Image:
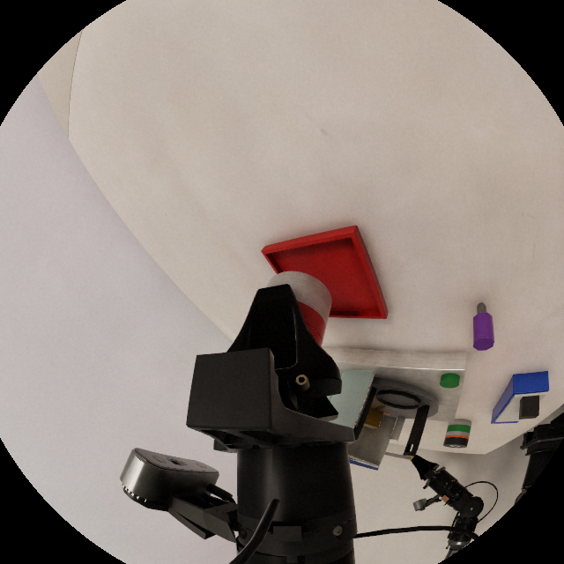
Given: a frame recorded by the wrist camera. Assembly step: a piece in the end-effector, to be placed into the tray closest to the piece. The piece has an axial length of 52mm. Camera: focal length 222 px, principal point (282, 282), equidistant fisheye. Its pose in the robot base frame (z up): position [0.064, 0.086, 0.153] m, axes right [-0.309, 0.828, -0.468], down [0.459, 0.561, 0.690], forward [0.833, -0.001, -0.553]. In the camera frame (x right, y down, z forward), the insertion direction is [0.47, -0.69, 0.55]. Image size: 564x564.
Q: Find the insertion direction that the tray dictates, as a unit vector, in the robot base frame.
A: [0.00, 0.00, -1.00]
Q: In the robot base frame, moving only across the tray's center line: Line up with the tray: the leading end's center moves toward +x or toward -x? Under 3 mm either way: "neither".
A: neither
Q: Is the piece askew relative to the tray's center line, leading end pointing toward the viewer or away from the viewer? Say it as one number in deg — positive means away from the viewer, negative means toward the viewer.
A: 5
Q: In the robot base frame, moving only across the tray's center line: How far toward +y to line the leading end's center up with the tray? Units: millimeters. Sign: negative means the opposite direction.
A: 14.4
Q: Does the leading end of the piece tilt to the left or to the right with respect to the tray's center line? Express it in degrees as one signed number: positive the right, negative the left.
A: -9
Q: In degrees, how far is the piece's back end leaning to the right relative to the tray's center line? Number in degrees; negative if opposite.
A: 9
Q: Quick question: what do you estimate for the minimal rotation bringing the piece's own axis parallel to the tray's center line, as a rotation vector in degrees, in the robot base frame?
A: [8, 6, 0]
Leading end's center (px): (299, 294)
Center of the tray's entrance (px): (324, 285)
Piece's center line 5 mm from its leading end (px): (297, 299)
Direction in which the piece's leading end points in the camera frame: [0.31, -0.70, 0.64]
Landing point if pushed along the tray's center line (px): (310, 275)
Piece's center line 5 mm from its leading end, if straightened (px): (296, 298)
